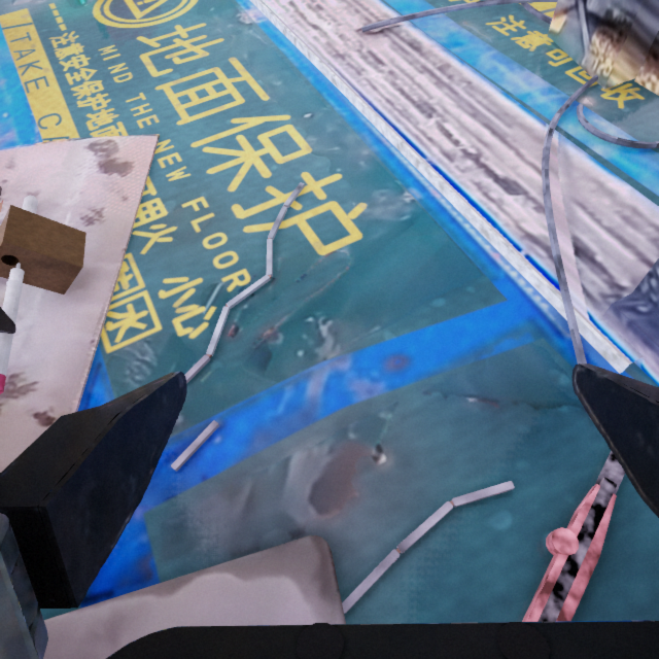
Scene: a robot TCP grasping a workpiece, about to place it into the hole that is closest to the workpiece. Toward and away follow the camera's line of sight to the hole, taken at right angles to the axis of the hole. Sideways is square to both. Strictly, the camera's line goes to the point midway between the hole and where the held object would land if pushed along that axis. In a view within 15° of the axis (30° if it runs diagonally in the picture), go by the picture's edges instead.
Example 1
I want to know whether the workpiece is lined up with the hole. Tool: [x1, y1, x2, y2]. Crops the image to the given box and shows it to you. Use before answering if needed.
[0, 210, 110, 320]
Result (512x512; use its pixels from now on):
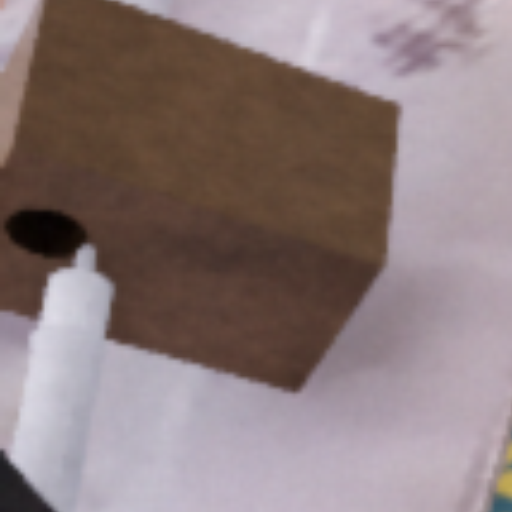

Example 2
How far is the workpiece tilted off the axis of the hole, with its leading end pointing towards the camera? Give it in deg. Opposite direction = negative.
5.9

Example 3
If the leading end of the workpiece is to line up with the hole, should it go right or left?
Left

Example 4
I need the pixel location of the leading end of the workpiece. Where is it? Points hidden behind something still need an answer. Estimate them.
[88, 246]

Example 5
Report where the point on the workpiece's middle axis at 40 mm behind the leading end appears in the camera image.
[52, 436]

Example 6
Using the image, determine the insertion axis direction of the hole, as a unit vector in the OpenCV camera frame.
[-0.21, -0.81, 0.55]

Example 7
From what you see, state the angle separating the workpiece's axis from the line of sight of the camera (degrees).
54.5°

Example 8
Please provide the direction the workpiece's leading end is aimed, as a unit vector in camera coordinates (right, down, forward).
[-0.15, -0.86, 0.48]

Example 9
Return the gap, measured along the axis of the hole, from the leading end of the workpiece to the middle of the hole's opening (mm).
4 mm

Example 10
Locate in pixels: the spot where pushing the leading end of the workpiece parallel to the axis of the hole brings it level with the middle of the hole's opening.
[91, 231]

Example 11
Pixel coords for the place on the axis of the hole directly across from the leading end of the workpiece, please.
[43, 248]
